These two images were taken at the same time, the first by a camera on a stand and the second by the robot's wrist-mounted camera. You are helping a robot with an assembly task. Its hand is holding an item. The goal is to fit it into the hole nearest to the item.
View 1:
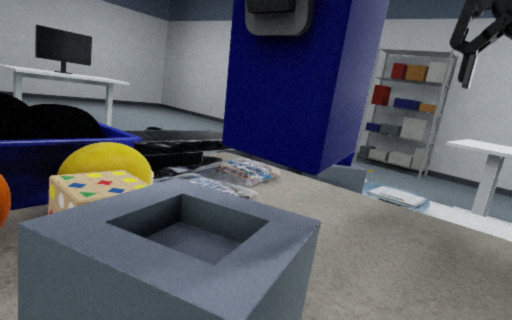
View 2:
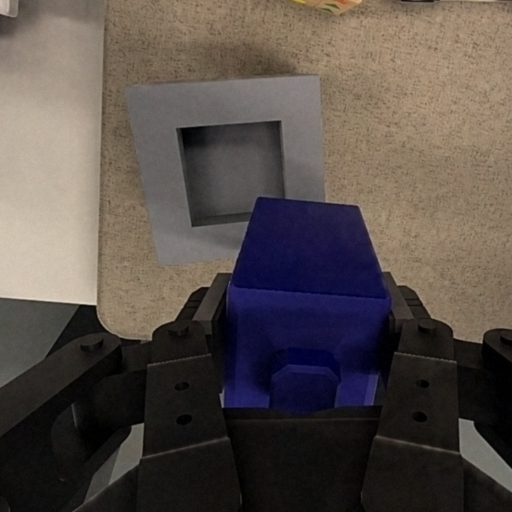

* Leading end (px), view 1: (291, 148)
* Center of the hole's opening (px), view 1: (195, 221)
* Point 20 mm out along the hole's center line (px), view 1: (200, 176)
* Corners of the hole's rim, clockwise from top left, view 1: (103, 222), (182, 193), (270, 221), (214, 266)
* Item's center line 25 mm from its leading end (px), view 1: (300, 92)
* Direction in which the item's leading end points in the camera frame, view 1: [-0.11, 0.93, 0.34]
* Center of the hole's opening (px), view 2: (235, 174)
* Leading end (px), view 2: (303, 247)
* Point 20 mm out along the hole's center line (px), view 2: (235, 185)
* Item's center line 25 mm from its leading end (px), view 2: (303, 273)
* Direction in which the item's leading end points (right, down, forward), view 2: [-0.02, -0.36, 0.93]
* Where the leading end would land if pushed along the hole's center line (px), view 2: (294, 222)
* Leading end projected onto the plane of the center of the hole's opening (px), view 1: (278, 221)
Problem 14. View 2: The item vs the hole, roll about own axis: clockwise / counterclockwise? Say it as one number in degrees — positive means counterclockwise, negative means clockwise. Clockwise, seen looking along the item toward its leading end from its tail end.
-8.8
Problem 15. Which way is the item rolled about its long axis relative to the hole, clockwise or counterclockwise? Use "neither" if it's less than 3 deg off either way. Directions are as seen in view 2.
Clockwise
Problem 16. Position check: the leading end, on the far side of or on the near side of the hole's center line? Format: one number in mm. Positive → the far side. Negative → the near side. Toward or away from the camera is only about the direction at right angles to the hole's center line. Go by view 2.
30.4
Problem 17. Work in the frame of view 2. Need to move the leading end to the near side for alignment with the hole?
Yes
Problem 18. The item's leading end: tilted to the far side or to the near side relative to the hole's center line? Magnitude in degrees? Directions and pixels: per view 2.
0.4 deg to the near side
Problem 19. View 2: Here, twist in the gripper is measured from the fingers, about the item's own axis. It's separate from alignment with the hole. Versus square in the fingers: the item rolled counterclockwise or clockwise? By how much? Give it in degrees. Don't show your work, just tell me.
5.7 deg clockwise
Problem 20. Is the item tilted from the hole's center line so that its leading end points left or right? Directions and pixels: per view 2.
Right
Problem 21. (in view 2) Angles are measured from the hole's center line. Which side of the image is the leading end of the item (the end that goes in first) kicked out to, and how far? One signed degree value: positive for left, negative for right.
-8.2°
